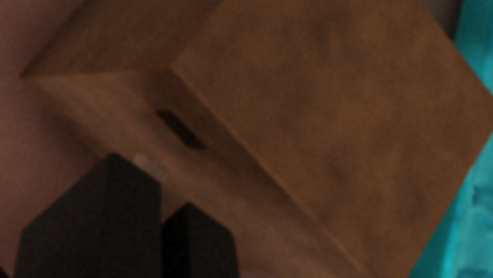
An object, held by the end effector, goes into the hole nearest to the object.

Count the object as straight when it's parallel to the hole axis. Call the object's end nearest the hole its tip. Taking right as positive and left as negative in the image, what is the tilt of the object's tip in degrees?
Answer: -8°

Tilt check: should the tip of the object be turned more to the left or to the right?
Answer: right

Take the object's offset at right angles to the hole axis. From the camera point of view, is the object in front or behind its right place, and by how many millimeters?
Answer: In front, 3.1 mm

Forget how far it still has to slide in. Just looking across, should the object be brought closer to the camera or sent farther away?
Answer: farther away
